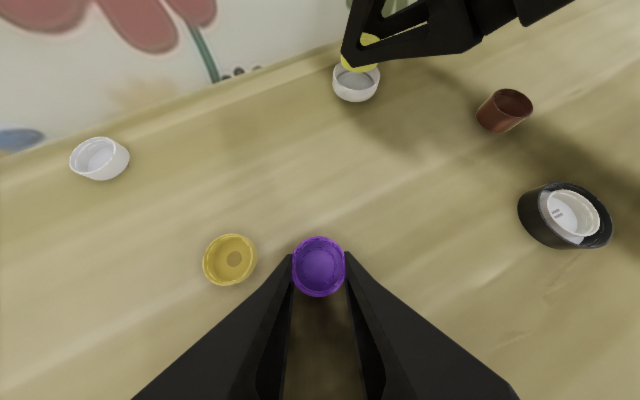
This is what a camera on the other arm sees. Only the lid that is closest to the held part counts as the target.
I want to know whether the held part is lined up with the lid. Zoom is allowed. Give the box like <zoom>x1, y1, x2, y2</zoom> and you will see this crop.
<zoom>310, 10, 410, 110</zoom>
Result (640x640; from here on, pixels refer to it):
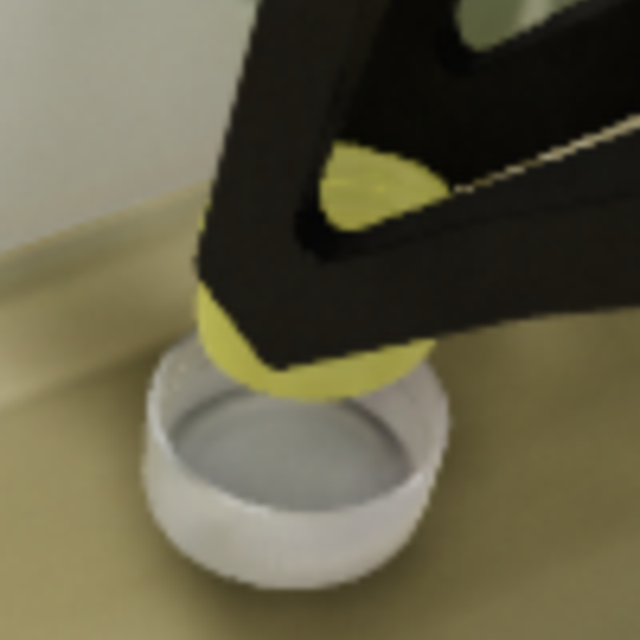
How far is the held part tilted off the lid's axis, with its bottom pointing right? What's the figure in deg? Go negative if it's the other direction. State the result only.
4
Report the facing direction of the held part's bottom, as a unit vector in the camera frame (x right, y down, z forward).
[0.07, 0.35, 0.93]
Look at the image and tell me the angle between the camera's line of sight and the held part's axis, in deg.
57 degrees
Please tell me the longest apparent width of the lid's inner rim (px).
284 px
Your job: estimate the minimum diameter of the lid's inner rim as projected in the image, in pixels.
203 px
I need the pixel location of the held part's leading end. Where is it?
[317, 321]
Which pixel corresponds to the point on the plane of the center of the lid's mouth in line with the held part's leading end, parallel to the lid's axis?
[300, 407]
